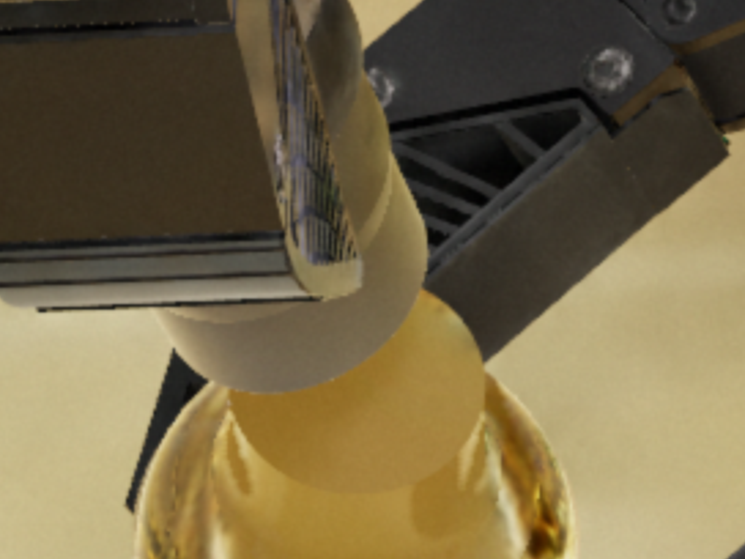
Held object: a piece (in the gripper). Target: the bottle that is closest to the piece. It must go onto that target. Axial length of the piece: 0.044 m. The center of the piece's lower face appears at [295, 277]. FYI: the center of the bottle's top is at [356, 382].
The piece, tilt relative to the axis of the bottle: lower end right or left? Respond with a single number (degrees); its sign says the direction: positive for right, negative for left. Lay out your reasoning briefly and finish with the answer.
Lower end at [295, 277]
10 mm back along its center line: [264, 219]
If it were straight, that would be at [295, 219]
The difference has a component of 30.8 px left
At about 10.66 px/mm, that's 30.8 / 10.66 = 2.9 mm
Its top leans asin(2.9 / 10) = 17° that way, so its lower end points right
Answer: 17
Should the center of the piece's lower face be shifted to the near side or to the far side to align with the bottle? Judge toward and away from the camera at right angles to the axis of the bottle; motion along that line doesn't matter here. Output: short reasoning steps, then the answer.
Lower end at [295, 277], bottle at [356, 382]
Gap along the axis ≈ 9.9 mm
Pushed straight on, it lands at [295, 332]
Its miss has a component of 49.4 px to the far side
Scale that way ≈ 8.83 px/mm
Offset = 49.4 / 8.83 = 5.6 mm
Answer: Near side
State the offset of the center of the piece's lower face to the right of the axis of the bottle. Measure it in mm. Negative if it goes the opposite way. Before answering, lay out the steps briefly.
Lower end at [295, 277], bottle at [356, 382]
Gap along the axis ≈ 9.9 mm
Pushed straight on, it lands at [295, 332]
Its miss has a component of 60.8 px left
Scale that way ≈ 10.41 px/mm
Offset = 60.8 / 10.41 = 5.8 mm
Answer: -5.8
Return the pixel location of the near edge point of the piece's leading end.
[293, 394]
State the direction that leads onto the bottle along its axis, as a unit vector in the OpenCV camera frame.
[0.00, 0.51, 0.86]
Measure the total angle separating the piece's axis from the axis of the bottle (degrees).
17
